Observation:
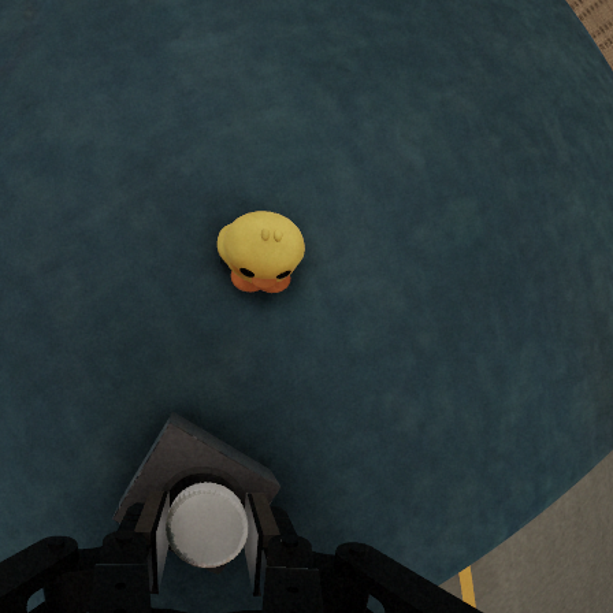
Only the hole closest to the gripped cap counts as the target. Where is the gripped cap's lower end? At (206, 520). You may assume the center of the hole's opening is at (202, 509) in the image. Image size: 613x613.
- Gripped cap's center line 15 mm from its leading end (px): (206, 528)
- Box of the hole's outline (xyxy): [164, 473, 240, 543]
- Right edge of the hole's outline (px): (240, 506)
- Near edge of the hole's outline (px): (199, 473)
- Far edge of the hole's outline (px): (205, 543)
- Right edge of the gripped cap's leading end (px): (245, 517)
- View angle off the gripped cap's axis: 11 degrees
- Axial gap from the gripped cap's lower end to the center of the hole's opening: 7.2 mm
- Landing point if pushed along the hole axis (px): (206, 512)
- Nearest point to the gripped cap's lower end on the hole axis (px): (203, 516)
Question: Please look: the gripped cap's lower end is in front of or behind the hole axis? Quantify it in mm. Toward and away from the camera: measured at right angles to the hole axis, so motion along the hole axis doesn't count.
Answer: Behind, 1.6 mm
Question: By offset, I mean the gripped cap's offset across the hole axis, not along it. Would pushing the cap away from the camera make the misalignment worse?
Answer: Yes
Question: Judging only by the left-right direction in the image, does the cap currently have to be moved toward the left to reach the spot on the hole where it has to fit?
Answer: Yes
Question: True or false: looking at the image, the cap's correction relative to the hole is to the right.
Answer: False
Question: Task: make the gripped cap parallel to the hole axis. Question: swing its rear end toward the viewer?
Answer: No
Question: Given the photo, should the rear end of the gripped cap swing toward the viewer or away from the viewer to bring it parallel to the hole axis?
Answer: Away
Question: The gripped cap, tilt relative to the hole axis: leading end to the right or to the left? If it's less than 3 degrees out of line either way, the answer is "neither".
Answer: neither
